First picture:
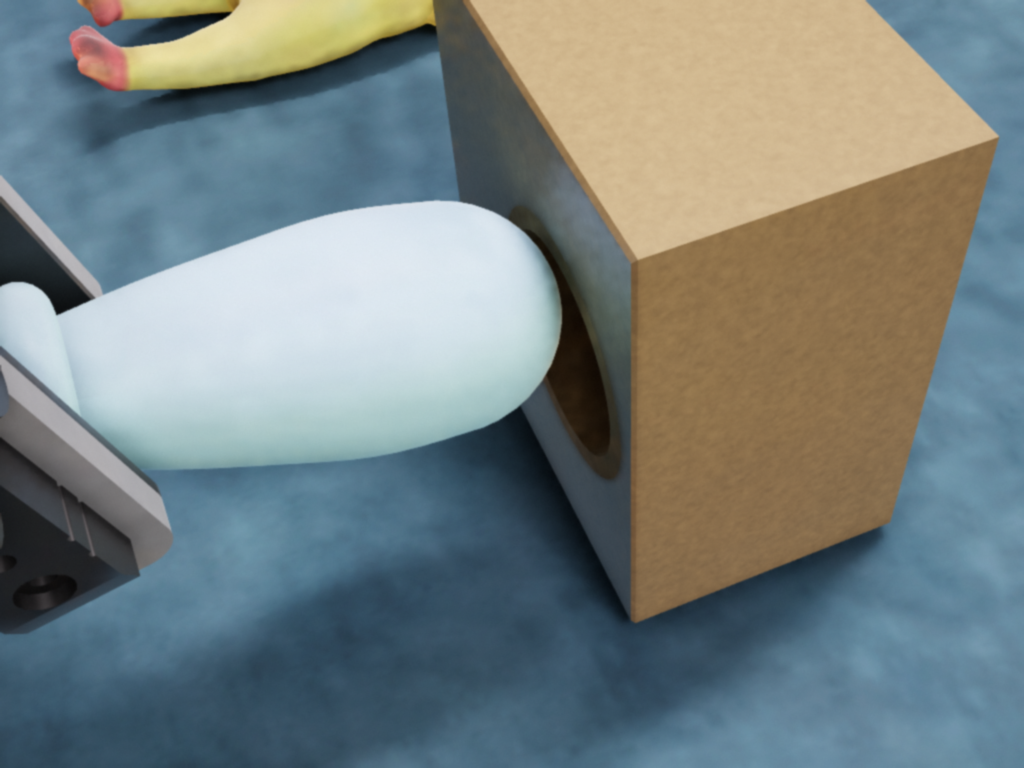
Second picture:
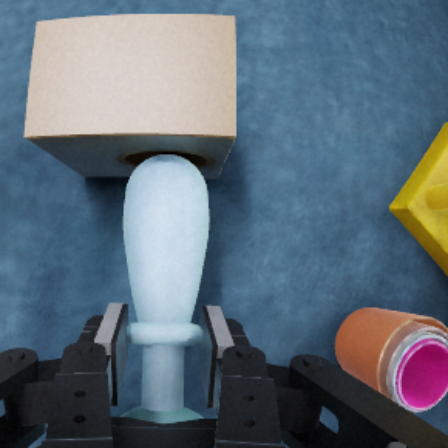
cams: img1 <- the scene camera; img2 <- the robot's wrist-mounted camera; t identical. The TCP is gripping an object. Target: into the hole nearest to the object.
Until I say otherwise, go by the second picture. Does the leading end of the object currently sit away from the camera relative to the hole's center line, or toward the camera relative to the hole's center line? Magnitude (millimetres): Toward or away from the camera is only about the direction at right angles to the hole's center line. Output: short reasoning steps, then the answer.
The second picture: leading end at [167, 158], hole at [166, 160]
The first picture: leading end at [550, 296], hole at [560, 343]
Let g be the gap along the axis, d the offset away from the second picture's camera, and s the offset to the right in the second picture
s ≈ 0.3 mm
In the second picture it looks -1.0 mm out along the axis: 0.98 g + 0.21 d = -1.0
In the first picture it looks -6.6 mm across the axis (down is positive): 0.58 d + 0.81 s = -6.6
Solving: g = 1.5 mm, d = -11.8 mm
=> Toward, 11.8 mm
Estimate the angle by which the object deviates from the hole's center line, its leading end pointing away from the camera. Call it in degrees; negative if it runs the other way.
12
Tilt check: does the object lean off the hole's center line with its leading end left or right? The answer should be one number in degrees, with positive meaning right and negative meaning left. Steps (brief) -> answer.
Leading end at [167, 158]
50 mm back along its center line: [164, 287]
If it were straight, that would be at [163, 287]
The difference has a component of 1.6 px right
At about 2.7 px/mm, that's 1.6 / 2.7 = 0.6 mm
Its back end leans asin(0.6 / 50) = 1° that way, so its leading end points left
=> -1
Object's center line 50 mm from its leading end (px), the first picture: [179, 372]
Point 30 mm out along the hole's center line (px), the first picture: [361, 413]
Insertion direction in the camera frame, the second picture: [0.03, -0.99, -0.10]
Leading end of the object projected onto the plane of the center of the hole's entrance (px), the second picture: [167, 154]
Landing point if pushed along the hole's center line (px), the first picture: [560, 292]
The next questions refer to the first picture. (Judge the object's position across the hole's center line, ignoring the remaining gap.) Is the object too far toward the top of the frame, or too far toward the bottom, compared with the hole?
Too far toward the top
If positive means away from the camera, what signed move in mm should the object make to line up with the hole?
+9.7 mm
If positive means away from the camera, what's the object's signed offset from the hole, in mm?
-9.7 mm
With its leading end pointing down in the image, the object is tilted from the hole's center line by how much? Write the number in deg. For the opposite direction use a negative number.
6
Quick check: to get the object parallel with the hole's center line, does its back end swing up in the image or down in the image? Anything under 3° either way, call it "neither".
Down
